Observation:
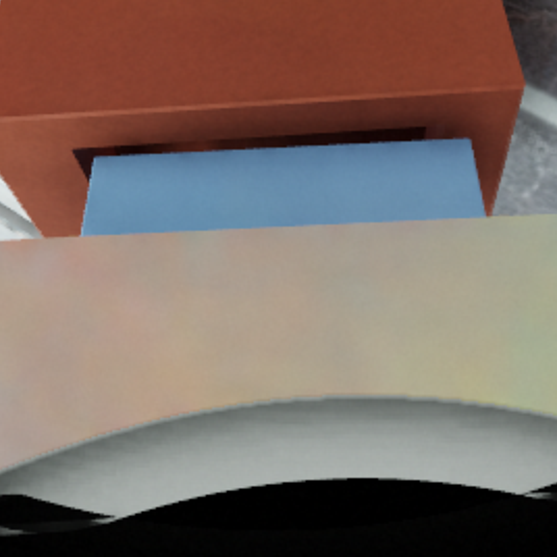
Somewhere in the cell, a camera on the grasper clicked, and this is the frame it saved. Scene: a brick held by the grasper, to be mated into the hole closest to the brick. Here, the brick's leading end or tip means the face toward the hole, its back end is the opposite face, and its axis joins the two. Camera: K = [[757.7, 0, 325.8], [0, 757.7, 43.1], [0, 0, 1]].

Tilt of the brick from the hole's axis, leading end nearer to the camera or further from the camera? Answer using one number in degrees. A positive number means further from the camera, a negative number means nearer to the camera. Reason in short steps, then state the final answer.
Leading end at (287,192)
10 mm back along its center line: (288,243)
If it were straight, that would be at (288,242)
The difference has a component of 0.6 px further from the camera
At about 2.63 px/mm, that's 0.6 / 2.63 = 0.2 mm
Its back end leans asin(0.2 / 10) = 1° that way, so its leading end points nearer to the camera
Answer: -1
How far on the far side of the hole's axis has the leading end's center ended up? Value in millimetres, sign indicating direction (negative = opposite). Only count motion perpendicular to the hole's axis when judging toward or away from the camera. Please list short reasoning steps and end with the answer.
Leading end at (287,192), hole at (267,185)
Gap along the axis ≈ 2.7 mm
Pushed straight in, it lands at (287,179)
Its miss has a component of 5.4 px nearer to the camera
Scale that way ≈ 2.78 px/mm
Offset = 5.4 / 2.78 = 1.9 mm
Answer: -1.9
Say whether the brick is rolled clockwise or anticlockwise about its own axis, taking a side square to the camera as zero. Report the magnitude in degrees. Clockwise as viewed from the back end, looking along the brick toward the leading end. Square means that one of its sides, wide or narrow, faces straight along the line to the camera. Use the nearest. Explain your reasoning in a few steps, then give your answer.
Across its leading end, its midline runs from (114,201) to (459,183)
Square to the camera, that would run from (113,198) to (458,187)
So it's rolled about 2° anticlockwise
Answer: anticlockwise, 2°
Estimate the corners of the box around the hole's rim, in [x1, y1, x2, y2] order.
[70, 125, 444, 236]
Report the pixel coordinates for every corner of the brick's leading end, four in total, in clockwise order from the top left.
(93,156), (470,137), (449,223), (132,239)
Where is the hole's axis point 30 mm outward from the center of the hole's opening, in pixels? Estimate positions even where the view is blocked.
(267,346)
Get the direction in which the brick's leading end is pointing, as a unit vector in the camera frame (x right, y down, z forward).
[-0.05, -0.76, 0.64]
